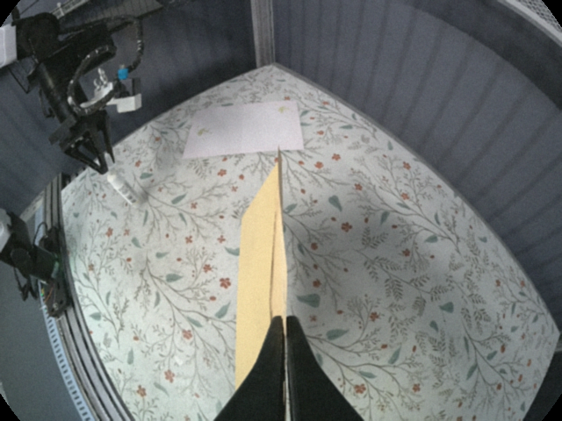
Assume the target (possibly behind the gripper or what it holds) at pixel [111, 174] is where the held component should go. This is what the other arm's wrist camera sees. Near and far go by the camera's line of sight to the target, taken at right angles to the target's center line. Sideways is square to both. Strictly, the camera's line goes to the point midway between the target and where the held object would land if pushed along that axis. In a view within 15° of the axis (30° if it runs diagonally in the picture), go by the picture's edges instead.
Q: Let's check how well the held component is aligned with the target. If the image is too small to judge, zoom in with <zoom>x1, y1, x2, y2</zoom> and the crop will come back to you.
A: <zoom>40, 120, 140, 220</zoom>
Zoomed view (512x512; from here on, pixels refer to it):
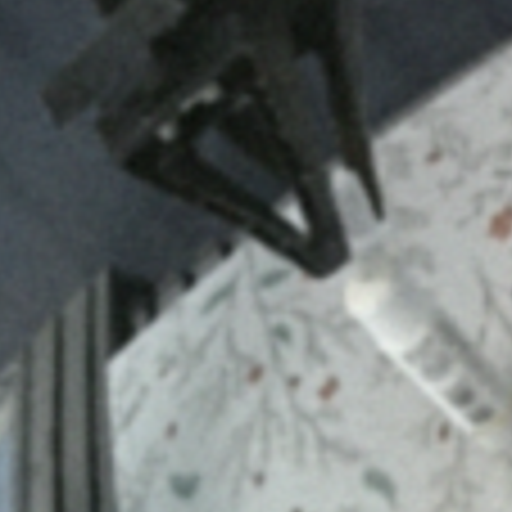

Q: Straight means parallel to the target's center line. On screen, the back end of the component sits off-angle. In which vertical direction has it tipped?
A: Up

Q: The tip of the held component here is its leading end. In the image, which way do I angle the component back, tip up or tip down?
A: Tip up

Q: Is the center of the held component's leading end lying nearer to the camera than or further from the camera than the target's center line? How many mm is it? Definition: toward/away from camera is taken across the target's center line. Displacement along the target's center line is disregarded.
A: Can't tell exactly from this view: probably between 7.0 mm nearer and 5.0 mm further. I'd look again from closer, or from another side.

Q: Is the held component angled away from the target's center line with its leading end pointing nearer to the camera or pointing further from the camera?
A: nearer

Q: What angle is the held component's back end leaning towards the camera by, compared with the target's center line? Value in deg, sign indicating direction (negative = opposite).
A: -19
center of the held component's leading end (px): [353, 261]
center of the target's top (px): [367, 276]
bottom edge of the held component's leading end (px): [320, 283]
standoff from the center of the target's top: 7.7 mm
